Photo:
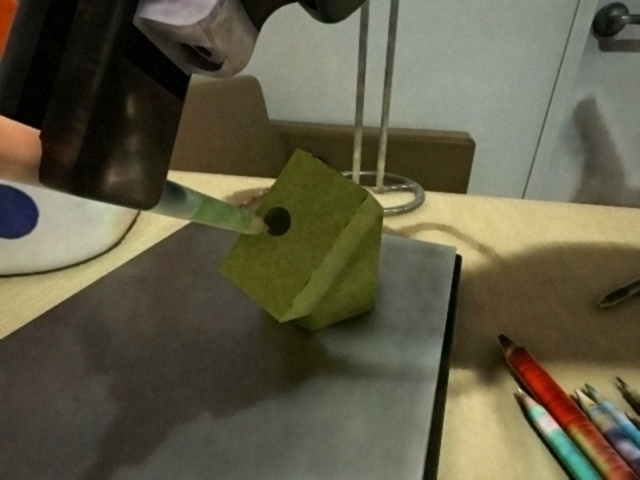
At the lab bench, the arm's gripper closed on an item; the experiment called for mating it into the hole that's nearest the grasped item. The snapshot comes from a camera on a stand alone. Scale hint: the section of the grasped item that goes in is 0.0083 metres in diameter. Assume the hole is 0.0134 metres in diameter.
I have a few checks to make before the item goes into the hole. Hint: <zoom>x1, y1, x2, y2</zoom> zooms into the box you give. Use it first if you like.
<zoom>210, 180, 310, 280</zoom>
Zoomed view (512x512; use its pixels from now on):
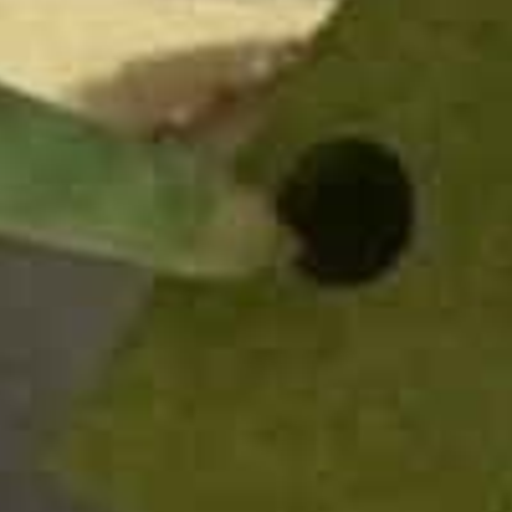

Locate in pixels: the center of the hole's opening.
x=344, y=212

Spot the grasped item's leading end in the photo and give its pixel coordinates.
x=295, y=248

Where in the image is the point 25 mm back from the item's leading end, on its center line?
x=179, y=213

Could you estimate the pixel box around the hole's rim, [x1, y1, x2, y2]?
[275, 138, 414, 287]

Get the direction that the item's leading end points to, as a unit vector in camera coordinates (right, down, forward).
[0.20, 0.07, 0.98]

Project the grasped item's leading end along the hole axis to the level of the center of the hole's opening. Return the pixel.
x=337, y=259

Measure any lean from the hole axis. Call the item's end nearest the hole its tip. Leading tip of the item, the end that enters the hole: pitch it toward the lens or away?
Toward the lens

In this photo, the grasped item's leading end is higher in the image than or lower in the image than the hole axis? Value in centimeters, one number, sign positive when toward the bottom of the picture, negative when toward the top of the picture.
0.41

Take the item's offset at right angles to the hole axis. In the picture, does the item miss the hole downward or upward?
It misses downward in the picture.

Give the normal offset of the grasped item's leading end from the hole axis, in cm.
0.42
